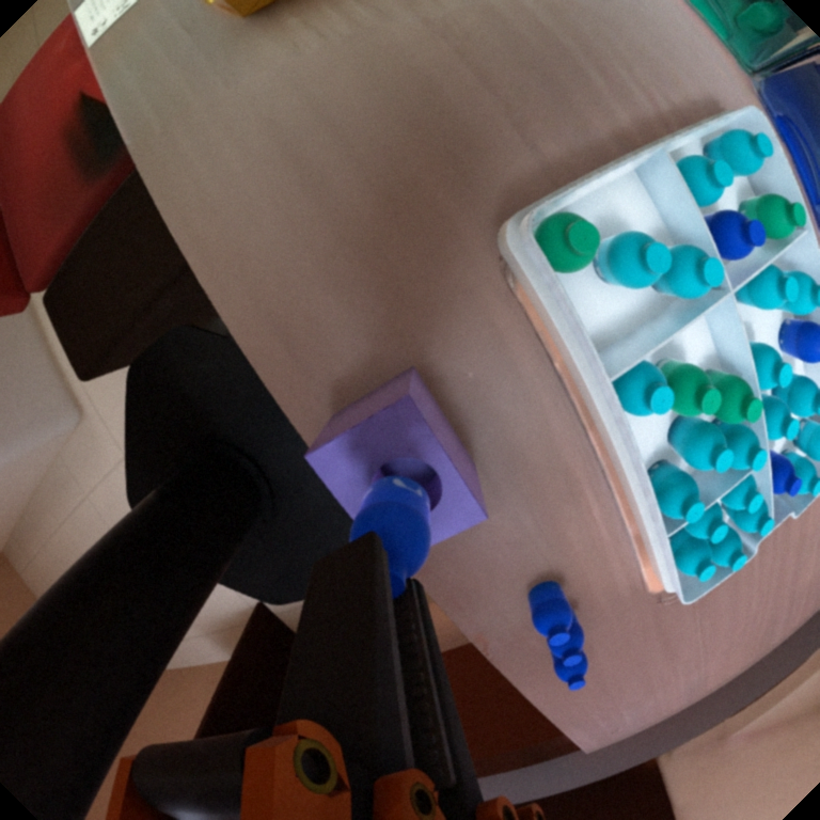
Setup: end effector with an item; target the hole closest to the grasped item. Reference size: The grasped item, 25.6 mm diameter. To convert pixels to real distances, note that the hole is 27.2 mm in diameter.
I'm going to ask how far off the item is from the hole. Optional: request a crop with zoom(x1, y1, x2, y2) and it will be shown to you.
zoom(320, 430, 470, 580)
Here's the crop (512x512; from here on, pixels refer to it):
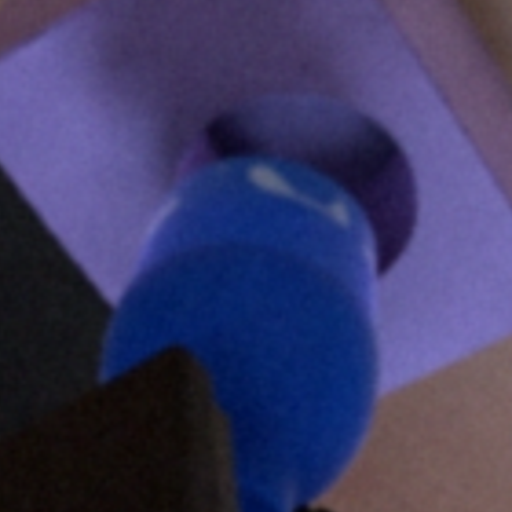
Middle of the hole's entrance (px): (296, 203)
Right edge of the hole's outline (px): (417, 217)
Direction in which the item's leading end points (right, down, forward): [0.07, -0.35, 0.93]
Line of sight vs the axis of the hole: 30°
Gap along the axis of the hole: 9.4 mm
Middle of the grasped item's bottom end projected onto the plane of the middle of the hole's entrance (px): (269, 203)
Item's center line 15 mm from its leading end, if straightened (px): (251, 330)
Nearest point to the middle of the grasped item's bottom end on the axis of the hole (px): (291, 248)

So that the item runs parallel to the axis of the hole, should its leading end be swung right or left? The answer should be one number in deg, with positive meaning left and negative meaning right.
1

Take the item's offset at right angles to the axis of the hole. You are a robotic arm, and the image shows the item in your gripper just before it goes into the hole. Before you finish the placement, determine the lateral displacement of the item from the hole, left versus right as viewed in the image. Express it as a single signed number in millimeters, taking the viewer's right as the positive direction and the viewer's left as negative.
-2.9 mm

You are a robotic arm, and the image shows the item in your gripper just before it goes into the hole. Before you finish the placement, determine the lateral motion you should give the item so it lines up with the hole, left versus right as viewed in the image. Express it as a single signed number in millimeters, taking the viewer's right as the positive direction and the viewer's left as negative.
+2.9 mm

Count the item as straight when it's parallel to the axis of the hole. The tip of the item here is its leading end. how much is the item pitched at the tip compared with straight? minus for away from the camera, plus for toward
+3°

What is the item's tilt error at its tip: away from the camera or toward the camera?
The tip is off by 3° toward the camera.
